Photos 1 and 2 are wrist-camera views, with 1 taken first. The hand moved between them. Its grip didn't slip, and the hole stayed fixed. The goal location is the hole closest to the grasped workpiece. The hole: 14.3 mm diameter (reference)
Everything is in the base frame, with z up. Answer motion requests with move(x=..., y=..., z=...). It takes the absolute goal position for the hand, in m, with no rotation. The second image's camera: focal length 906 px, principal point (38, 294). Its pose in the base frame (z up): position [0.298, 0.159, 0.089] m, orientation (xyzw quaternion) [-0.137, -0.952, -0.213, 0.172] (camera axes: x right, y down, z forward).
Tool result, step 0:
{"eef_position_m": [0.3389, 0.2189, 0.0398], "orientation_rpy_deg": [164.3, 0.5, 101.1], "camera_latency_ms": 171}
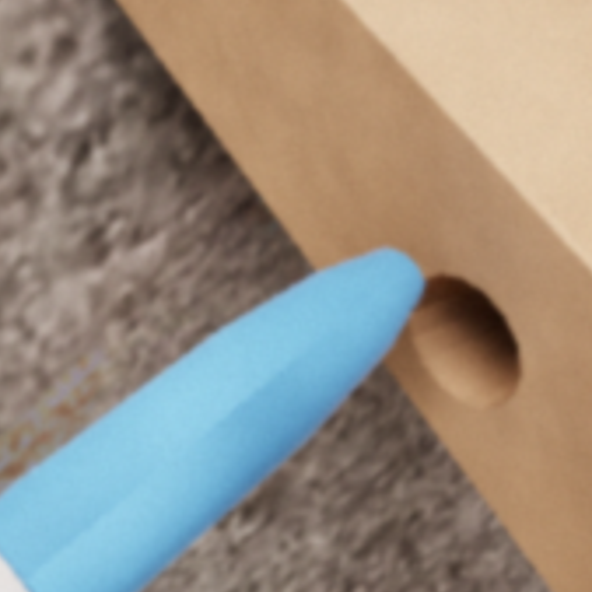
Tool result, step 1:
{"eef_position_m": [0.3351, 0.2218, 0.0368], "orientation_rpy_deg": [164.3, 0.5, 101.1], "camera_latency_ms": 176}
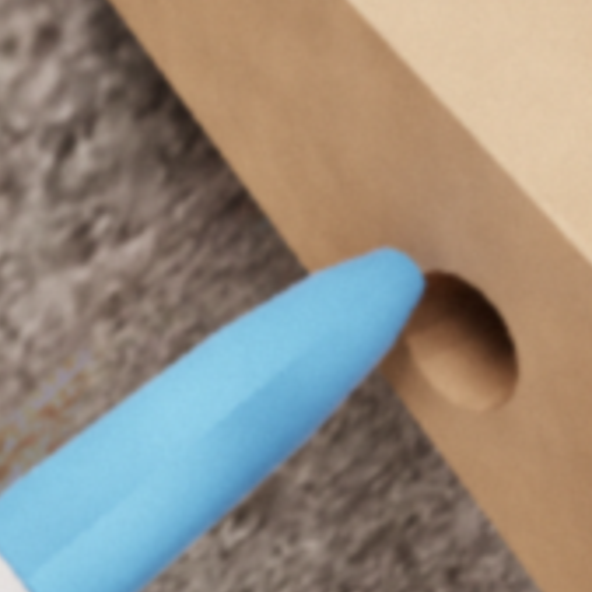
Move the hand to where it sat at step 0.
move(x=0.3389, y=0.2189, z=0.0398)
